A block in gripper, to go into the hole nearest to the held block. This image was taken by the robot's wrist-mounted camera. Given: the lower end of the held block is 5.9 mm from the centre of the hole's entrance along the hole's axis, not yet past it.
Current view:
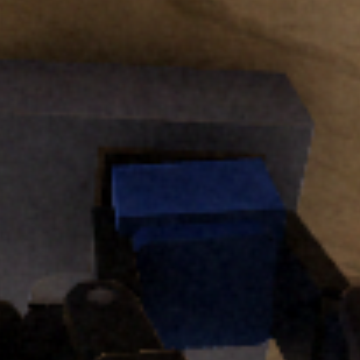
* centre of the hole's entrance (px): (173, 219)
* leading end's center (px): (186, 224)
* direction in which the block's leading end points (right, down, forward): [0.01, -0.41, 0.91]
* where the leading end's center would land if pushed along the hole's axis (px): (183, 209)
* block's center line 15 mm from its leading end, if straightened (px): (196, 268)
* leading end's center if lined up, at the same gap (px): (176, 235)
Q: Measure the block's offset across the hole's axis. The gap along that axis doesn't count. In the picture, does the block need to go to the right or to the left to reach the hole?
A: It needs to go to the left.
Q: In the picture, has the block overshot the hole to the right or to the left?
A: It has overshot to the right.
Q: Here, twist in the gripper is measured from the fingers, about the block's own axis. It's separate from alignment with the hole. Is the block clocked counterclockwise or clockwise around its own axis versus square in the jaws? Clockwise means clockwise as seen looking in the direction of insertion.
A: counterclockwise
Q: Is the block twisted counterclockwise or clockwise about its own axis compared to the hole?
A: counterclockwise
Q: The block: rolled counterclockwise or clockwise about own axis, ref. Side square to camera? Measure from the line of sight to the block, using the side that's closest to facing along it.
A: clockwise
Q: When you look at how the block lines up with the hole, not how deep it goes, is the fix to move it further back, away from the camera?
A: Yes
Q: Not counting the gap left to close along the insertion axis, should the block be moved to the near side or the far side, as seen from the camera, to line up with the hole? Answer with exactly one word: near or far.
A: far
